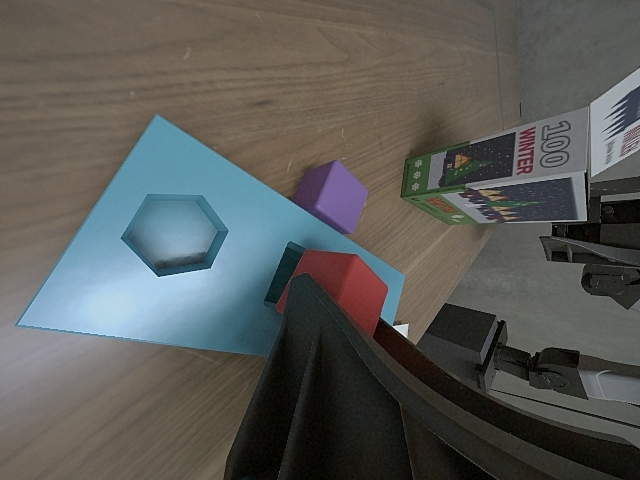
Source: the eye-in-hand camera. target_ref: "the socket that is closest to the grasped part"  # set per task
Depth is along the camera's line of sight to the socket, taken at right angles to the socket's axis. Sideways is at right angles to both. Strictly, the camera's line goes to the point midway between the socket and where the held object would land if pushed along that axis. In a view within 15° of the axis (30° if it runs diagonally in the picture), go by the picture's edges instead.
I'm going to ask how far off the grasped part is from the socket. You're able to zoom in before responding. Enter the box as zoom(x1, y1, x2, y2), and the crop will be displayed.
zoom(260, 170, 410, 320)
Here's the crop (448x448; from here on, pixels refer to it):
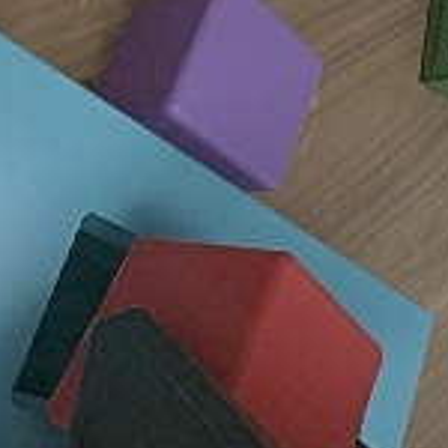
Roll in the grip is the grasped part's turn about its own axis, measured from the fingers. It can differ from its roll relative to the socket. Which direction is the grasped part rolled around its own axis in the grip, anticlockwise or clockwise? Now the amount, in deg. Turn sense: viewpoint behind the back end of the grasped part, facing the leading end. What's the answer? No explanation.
9° clockwise
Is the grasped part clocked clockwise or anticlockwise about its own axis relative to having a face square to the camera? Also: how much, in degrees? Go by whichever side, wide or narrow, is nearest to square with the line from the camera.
12° clockwise
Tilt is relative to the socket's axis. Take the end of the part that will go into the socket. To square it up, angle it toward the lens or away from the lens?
Away from the lens
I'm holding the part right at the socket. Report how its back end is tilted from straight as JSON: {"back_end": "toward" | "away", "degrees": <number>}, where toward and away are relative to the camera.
{"back_end": "away", "degrees": 6}
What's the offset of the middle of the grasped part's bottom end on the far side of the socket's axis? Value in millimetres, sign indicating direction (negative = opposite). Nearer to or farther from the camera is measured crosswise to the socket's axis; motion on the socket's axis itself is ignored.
5.5
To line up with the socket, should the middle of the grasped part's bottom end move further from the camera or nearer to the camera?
nearer
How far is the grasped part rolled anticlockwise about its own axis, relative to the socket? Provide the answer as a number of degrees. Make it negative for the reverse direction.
-9
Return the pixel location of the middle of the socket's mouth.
(126, 334)
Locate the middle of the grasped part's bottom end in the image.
(151, 359)
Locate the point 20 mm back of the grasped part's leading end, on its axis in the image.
(218, 380)
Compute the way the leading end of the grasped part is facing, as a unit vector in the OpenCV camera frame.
[-0.69, -0.04, 0.72]
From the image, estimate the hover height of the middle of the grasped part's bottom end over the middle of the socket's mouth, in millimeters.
4.5
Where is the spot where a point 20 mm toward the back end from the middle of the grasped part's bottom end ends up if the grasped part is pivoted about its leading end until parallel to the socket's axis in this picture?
(211, 381)
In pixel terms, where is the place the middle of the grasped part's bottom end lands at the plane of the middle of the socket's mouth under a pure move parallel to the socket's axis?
(140, 355)
